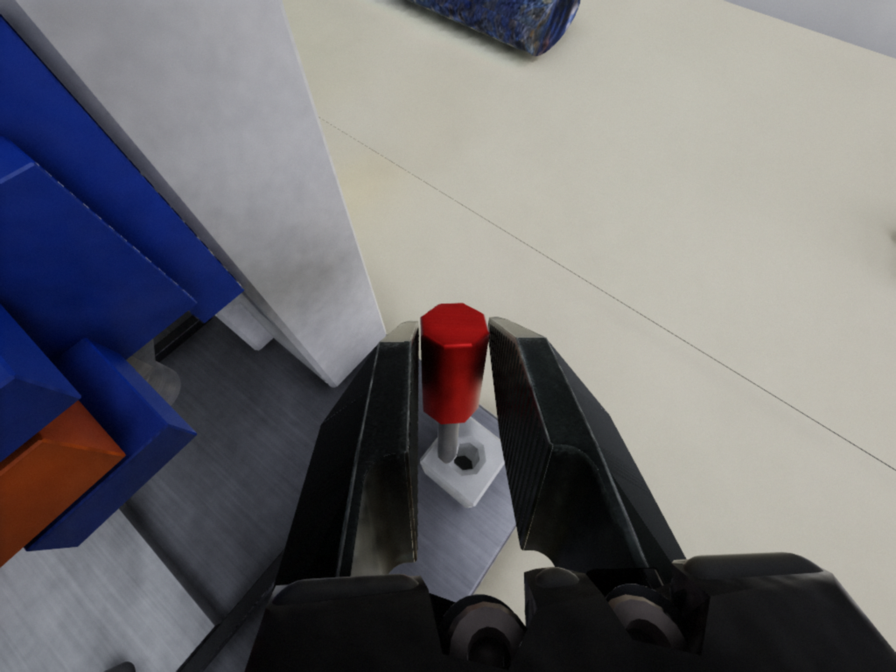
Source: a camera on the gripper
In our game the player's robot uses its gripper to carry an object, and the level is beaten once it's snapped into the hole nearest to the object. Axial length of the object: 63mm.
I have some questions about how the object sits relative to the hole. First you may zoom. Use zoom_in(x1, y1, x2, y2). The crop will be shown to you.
zoom_in(400, 410, 520, 530)
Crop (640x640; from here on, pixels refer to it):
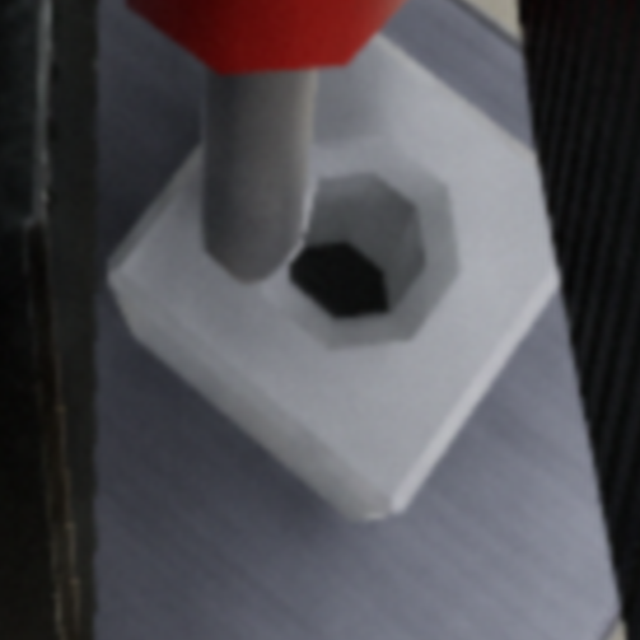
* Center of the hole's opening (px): (355, 239)
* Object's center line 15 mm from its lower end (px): (255, 141)
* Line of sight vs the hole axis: 8°
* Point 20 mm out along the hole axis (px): (375, 189)
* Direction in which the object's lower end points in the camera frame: [-0.03, 0.72, 0.69]
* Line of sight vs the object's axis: 28°
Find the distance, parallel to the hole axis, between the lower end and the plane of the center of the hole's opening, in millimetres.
Unclear when looking along the axis: about 0 to 9 mm. A look from the side would help.
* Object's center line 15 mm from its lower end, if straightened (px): (250, 233)
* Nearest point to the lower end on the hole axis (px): (358, 233)
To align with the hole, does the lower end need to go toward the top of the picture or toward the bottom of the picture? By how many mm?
2.1 mm up
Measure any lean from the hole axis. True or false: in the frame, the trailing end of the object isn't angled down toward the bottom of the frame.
True
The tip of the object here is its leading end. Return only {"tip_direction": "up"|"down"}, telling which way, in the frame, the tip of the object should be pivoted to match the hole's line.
{"tip_direction": "up"}
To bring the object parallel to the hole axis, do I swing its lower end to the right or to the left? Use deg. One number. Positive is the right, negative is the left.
1
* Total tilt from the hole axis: 21°
